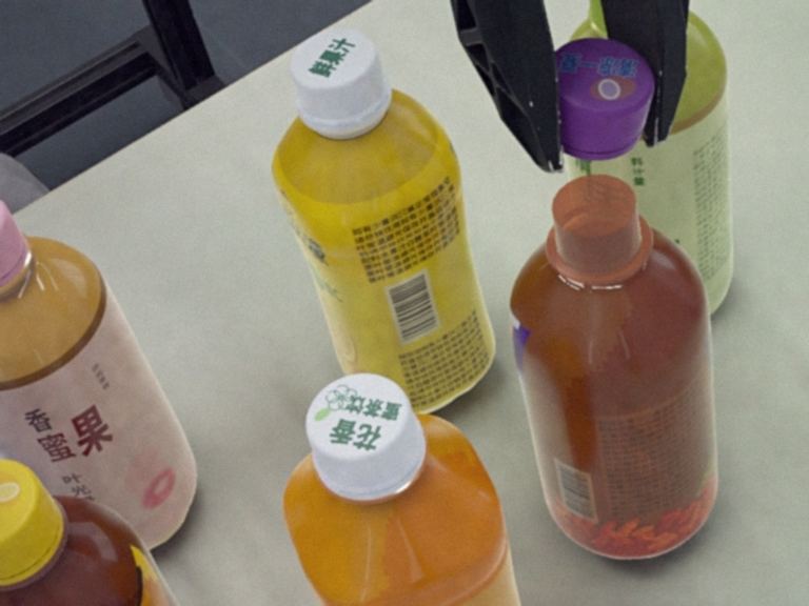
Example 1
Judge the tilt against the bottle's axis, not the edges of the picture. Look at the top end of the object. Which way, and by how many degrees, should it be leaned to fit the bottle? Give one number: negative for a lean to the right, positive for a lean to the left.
+15°

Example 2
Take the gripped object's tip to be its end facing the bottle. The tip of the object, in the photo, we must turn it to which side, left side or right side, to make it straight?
right

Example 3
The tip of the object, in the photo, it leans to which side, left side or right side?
left

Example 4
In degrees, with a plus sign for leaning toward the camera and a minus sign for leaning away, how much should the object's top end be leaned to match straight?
-3°

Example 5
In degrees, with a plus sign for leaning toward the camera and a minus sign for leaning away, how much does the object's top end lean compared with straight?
+3°

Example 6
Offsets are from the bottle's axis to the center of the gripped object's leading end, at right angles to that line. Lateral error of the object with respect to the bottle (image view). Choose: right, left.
Right

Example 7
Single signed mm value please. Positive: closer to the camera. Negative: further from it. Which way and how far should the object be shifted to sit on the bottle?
3.2

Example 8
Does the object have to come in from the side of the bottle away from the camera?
Yes

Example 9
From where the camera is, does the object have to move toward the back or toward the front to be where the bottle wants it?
front
